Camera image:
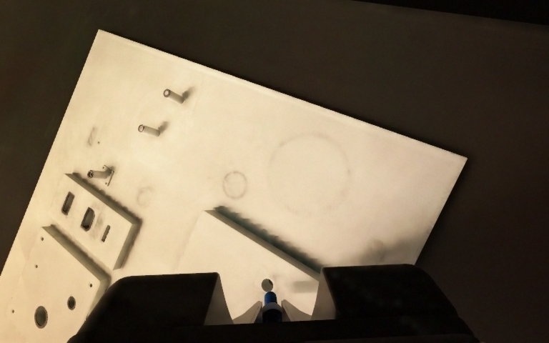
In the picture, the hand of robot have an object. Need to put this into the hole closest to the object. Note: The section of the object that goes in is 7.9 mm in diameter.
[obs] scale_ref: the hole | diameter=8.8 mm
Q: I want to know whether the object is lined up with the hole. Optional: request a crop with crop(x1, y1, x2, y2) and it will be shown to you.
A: crop(210, 230, 310, 330)
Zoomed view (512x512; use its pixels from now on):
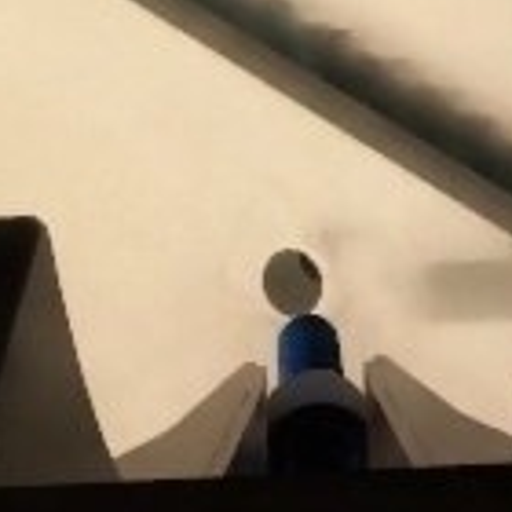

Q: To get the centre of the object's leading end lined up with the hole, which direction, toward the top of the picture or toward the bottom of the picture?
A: Up

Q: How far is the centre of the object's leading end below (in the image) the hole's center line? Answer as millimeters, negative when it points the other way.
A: 2

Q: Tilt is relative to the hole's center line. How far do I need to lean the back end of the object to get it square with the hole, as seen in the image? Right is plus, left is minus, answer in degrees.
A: -24°

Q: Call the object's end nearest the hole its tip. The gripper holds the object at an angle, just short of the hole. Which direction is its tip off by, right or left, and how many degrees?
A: Left, 24 degrees

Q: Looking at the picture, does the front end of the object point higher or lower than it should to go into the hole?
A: higher
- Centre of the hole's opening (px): (292, 283)
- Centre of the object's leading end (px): (307, 343)
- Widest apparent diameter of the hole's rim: 68 px
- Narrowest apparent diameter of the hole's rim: 58 px
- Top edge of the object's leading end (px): (307, 311)
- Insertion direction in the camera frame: [0.35, 0.10, 0.93]
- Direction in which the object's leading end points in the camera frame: [-0.06, 0.03, 1.00]
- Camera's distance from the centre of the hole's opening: 20.2 cm
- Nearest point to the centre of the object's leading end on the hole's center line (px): (250, 318)
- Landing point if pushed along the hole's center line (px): (346, 306)
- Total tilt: 24°
